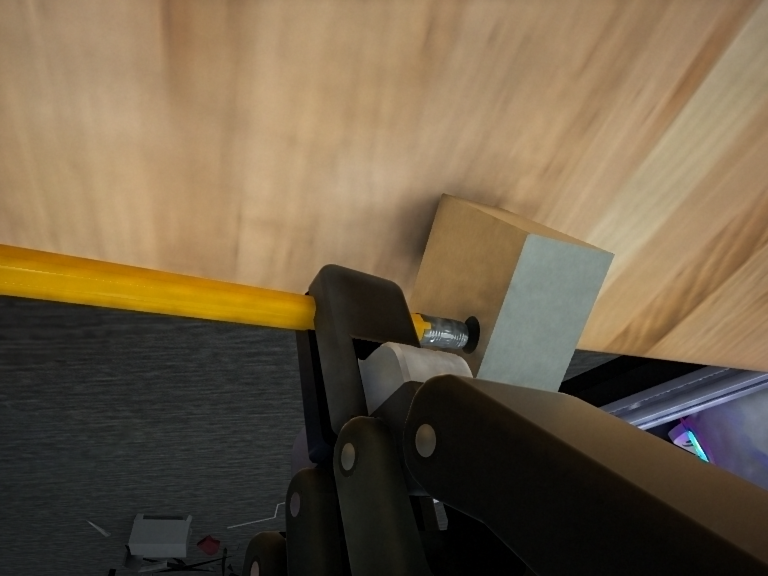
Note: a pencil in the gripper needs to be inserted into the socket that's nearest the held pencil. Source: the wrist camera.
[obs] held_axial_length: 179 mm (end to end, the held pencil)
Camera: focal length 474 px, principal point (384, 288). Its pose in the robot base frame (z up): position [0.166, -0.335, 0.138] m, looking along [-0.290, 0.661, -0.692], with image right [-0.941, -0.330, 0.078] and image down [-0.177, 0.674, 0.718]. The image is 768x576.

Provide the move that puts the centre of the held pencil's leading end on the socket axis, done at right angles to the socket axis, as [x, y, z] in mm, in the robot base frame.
[0.0, 0.0, -0.8]
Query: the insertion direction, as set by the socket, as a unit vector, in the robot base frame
[-1.00, 0.00, 0.00]
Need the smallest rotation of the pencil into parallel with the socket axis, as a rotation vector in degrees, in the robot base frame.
[0, 13, 13]
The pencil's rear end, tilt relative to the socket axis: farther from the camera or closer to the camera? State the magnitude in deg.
18.8 degrees closer
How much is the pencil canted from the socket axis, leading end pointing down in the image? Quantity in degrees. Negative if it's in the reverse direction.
-0.8
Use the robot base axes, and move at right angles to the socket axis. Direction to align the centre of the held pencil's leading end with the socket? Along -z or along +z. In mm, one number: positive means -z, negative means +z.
0.8
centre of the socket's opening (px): (469, 334)
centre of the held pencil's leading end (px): (458, 335)
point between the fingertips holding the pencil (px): (347, 296)
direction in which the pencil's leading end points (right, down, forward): [0.80, 0.16, 0.58]
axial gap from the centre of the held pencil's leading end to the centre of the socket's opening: 3.5 mm
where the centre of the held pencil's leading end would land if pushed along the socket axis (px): (470, 337)
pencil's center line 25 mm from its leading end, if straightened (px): (370, 320)
